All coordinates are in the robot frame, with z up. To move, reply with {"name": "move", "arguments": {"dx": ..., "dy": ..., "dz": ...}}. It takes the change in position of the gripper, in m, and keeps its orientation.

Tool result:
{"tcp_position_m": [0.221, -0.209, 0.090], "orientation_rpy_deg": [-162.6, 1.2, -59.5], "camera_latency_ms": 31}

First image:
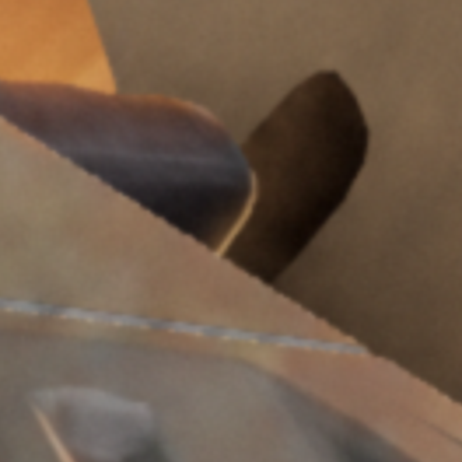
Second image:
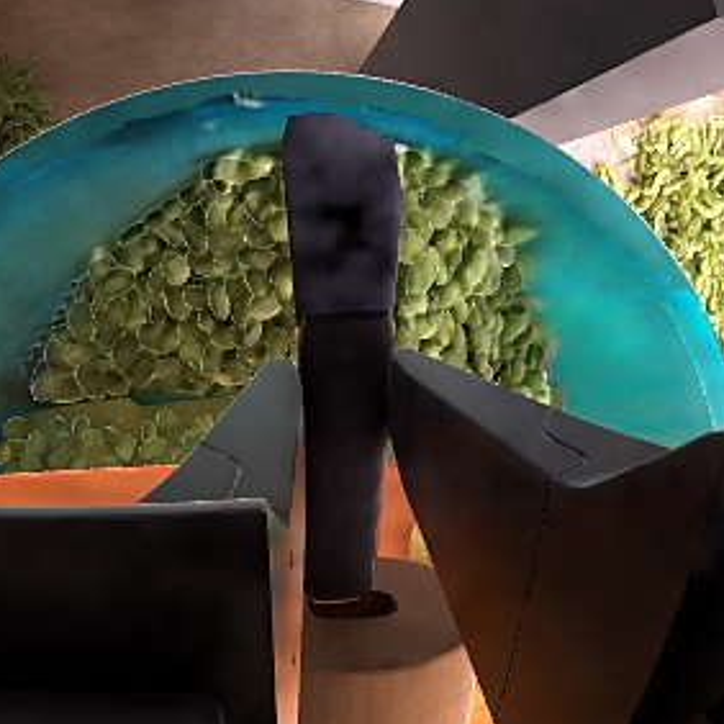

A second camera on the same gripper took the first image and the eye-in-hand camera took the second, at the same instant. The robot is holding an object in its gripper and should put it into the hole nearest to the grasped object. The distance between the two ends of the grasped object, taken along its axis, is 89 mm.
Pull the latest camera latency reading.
31 ms
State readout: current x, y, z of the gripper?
[0.221, -0.209, 0.090]
